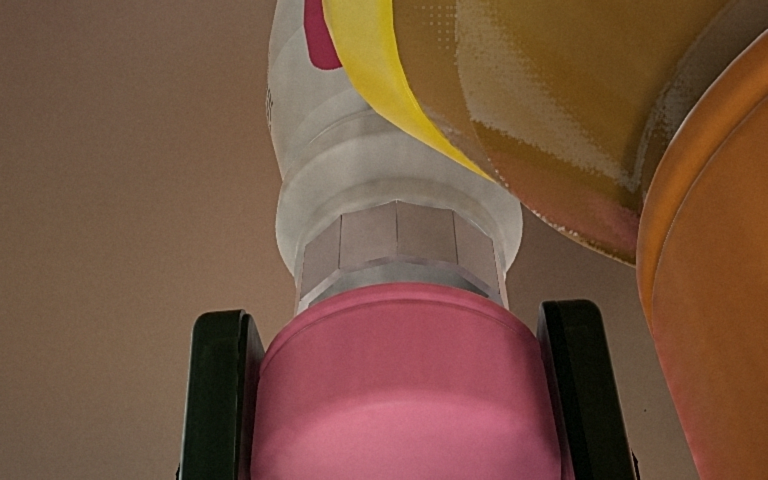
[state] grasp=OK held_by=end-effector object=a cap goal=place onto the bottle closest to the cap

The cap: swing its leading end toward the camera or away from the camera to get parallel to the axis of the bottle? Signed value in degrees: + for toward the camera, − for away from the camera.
0.9

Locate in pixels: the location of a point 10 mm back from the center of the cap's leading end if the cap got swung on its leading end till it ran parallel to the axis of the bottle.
(404, 443)

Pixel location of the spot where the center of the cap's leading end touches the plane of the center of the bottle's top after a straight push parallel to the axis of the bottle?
(401, 309)

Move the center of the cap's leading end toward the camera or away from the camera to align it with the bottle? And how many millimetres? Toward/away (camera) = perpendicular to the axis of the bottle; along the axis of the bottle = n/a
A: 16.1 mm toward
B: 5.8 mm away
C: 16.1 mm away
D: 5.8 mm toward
B

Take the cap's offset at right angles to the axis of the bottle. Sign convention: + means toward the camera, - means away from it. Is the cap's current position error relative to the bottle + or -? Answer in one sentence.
The error is +.

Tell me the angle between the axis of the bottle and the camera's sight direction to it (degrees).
47.3

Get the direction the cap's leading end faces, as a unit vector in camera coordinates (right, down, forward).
[-0.01, -0.64, 0.76]

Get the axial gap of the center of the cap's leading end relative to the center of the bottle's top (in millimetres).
14.0

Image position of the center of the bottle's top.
(401, 336)

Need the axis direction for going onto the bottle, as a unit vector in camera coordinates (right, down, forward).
[0.00, -0.66, 0.75]

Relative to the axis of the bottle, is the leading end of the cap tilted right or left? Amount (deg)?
0.6° left

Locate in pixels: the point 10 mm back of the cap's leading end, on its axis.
(405, 442)

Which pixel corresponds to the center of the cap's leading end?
(403, 382)
